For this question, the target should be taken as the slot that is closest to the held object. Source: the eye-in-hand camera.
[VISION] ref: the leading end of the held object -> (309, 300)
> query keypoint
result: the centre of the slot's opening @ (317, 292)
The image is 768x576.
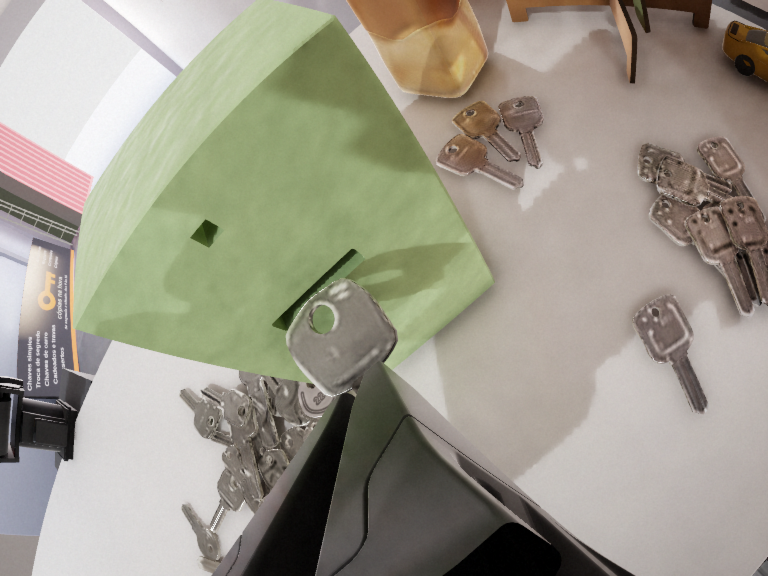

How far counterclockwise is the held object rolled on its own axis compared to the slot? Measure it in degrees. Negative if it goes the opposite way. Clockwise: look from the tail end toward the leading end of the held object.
1

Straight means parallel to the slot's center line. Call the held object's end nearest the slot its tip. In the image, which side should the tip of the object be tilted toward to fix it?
Right

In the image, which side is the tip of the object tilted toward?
Left

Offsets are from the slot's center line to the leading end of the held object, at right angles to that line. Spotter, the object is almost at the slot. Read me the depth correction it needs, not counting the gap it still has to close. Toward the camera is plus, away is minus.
-3.6 mm

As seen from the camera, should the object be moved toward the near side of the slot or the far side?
far

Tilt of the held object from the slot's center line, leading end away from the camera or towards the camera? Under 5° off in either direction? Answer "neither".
towards

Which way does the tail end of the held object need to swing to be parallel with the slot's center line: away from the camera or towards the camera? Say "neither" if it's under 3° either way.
towards
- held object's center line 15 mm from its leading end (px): (350, 352)
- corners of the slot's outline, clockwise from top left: (270, 325), (352, 247), (366, 258), (287, 331)
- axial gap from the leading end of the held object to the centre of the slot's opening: 3.6 mm
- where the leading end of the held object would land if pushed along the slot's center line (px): (303, 289)
